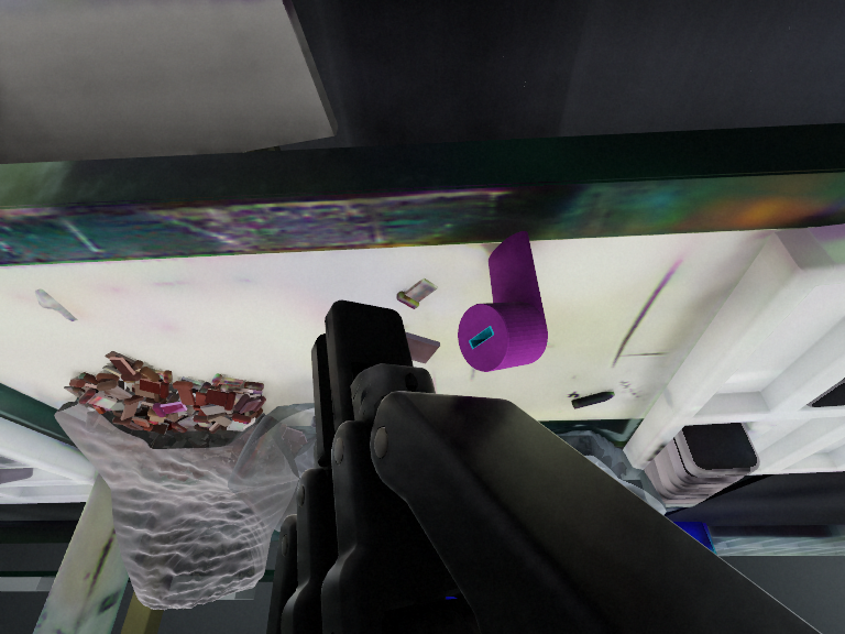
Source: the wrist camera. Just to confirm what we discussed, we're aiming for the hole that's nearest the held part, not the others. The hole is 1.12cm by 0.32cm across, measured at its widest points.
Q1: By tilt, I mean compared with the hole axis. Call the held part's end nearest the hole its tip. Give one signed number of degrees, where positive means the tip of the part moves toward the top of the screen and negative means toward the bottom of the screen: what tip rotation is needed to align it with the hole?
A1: 21
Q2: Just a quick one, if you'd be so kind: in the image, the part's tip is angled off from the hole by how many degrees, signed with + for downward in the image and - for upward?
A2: +21°
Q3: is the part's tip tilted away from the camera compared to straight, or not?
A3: no
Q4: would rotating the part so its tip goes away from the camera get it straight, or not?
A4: yes
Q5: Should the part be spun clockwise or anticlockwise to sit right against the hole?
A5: clockwise
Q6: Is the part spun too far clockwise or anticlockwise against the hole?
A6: anticlockwise
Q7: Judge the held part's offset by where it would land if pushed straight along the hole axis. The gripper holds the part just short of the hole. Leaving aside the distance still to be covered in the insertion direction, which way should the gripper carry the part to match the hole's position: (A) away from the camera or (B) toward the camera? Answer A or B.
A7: A
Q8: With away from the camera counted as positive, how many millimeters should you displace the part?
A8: 1.0 mm
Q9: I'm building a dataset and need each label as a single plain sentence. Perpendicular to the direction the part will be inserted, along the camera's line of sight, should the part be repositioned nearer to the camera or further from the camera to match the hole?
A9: It should be repositioned further from the camera.
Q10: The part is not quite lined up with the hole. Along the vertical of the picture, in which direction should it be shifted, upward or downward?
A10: Upward
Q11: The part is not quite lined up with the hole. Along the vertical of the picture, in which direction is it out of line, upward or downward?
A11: Downward
